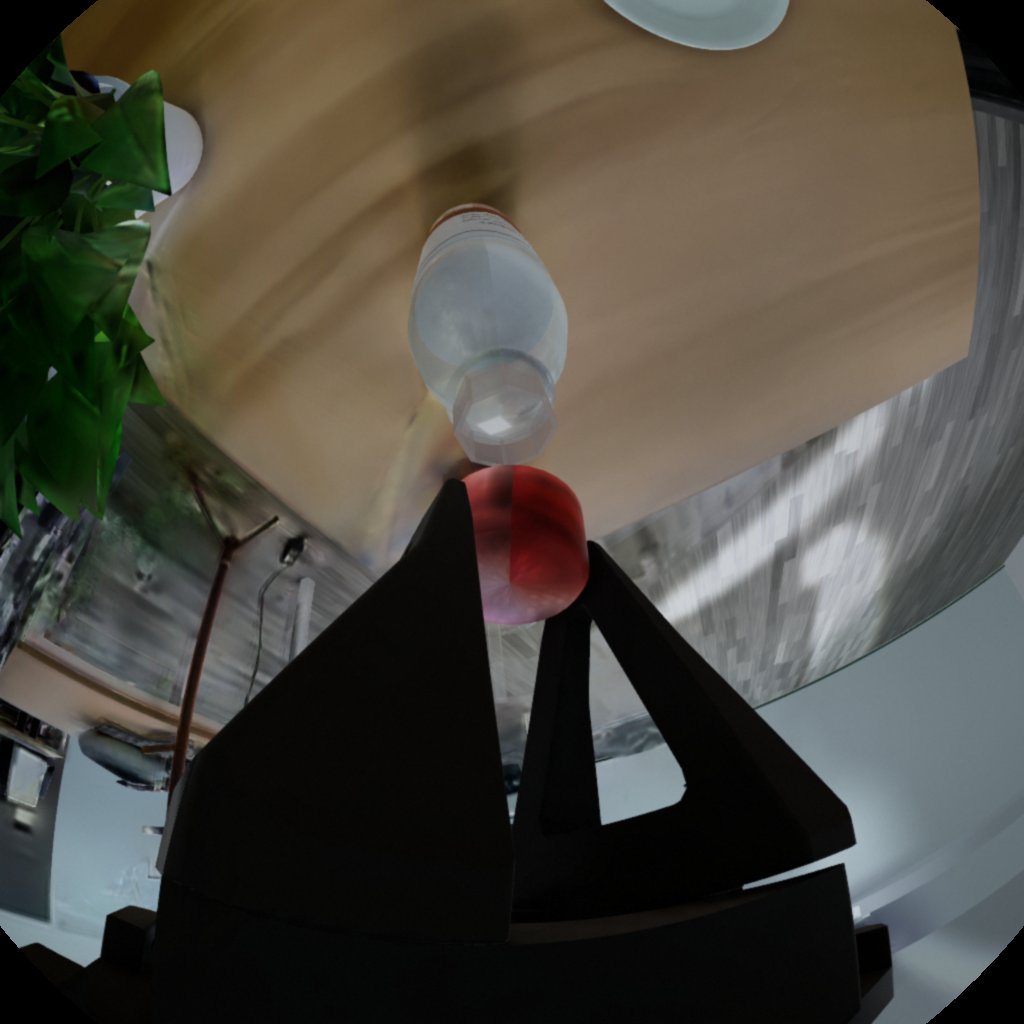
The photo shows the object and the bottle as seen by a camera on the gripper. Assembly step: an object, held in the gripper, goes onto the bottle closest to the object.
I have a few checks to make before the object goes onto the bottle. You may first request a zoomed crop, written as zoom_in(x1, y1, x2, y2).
zoom_in(350, 350, 670, 670)
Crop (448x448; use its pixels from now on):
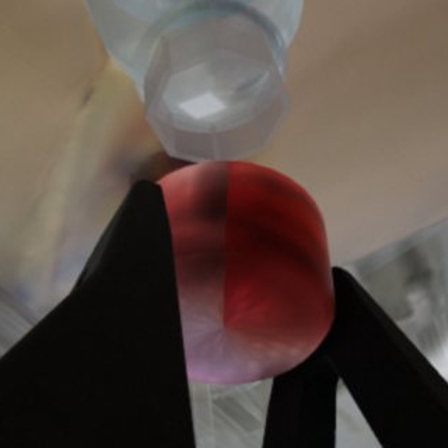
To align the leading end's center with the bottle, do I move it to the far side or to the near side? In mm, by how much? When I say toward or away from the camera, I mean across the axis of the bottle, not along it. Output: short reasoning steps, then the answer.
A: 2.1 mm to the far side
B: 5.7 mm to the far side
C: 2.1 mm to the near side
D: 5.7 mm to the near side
Leading end at [226, 243], bottle at [218, 112]
Gap along the axis ≈ 27.1 mm
Pushed straight on, it lands at [209, 138]
Its miss has a component of 24.0 px to the far side
Scale that way ≈ 4.22 px/mm
Offset = 24.0 / 4.22 = 5.7 mm
Final answer: D
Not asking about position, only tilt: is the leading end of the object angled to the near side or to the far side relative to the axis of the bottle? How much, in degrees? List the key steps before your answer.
Leading end at [226, 243]
10 mm back along its center line: [225, 289]
If it were straight, that would be at [235, 292]
The difference has a component of 3.7 px to the near side
At about 4.08 px/mm, that's 3.7 / 4.08 = 0.9 mm
Its rear end leans asin(0.9 / 10) = 5° that way, so its leading end points to the far side
Final answer: 5° to the far side
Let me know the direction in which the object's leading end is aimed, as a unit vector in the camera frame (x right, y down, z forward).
[0.02, -0.67, 0.74]
